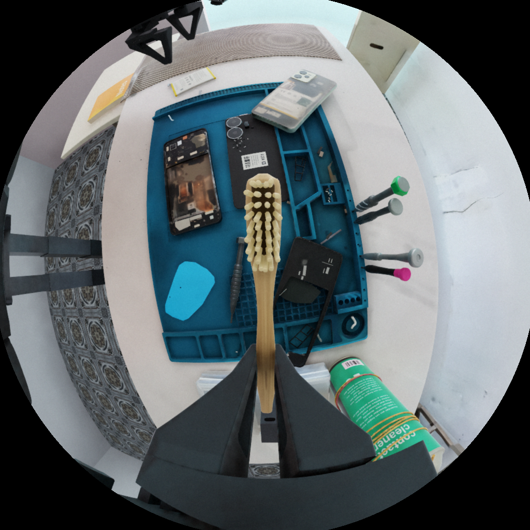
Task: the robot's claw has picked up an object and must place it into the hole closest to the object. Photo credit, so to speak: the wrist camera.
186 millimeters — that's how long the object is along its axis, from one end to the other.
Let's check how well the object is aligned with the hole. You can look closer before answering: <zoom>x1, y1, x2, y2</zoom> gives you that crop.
<zoom>210, 350, 310, 450</zoom>
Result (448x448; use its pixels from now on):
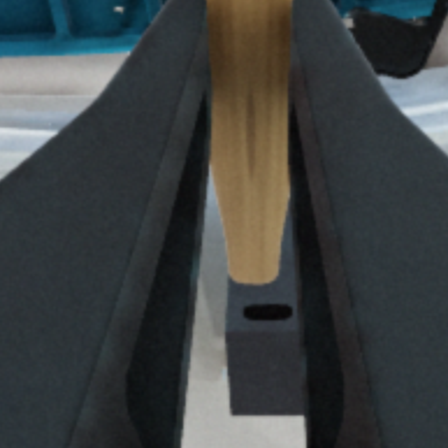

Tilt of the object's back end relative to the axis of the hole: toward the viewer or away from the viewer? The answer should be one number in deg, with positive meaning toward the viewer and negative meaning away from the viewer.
26

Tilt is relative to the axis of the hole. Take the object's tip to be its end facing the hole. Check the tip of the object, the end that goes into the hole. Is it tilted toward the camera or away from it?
Away from it

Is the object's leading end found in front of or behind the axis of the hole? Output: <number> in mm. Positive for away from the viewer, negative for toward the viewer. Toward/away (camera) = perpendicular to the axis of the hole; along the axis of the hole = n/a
-9.1

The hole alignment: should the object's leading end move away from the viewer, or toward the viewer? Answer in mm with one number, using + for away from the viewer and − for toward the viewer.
9.1

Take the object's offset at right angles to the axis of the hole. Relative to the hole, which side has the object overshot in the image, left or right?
Left
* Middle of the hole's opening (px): x=267, y=312
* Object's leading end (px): x=253, y=279
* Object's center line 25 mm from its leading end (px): x=253, y=240
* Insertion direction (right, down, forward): [0.03, 1.00, 0.02]
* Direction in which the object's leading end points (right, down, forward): [0.01, 0.89, 0.45]
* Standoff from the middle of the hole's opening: 21.9 mm
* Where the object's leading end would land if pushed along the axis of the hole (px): x=256, y=339
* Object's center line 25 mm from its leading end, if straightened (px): x=250, y=196
